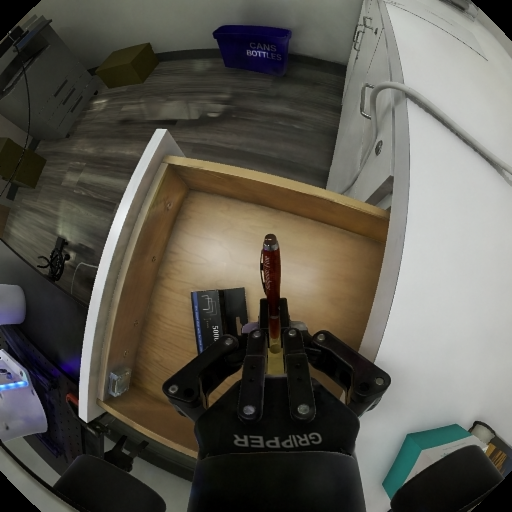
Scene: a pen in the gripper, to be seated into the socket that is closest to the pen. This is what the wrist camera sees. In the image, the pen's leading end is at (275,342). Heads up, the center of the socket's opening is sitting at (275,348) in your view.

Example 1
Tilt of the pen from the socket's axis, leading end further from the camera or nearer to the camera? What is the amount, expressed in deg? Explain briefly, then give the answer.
Leading end at (275,342)
50 mm back along its center line: (273,315)
If it were straight, that would be at (272,305)
The difference has a component of 8.3 px nearer to the camera
At about 0.71 px/mm, that's 8.3 / 0.71 = 11.7 mm
Its back end leans asin(11.7 / 50) = 14° that way, so its leading end points further from the camera
=> Further, 14°
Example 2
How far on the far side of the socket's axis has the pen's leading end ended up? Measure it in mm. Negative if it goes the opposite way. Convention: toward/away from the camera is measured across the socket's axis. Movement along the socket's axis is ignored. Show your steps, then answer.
Leading end at (275,342), socket at (275,348)
Gap along the axis ≈ 8.9 mm
Pushed straight in, it lands at (275,347)
Its miss has a component of 1.4 px further from the camera
Scale that way ≈ 0.69 px/mm
Offset = 1.4 / 0.69 = 2.0 mm
=> +2.0
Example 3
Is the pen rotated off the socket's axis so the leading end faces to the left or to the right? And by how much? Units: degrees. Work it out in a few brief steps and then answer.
Leading end at (275,342)
50 mm back along its center line: (273,315)
If it were straight, that would be at (272,305)
The difference has a component of 0.7 px to the right
At about 1.11 px/mm, that's 0.7 / 1.11 = 0.6 mm
Its back end leans asin(0.6 / 50) = 1° that way, so its leading end points to the left
=> Left, 1°
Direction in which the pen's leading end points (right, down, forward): [0.08, 0.77, 0.64]
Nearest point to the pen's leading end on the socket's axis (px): (275,343)
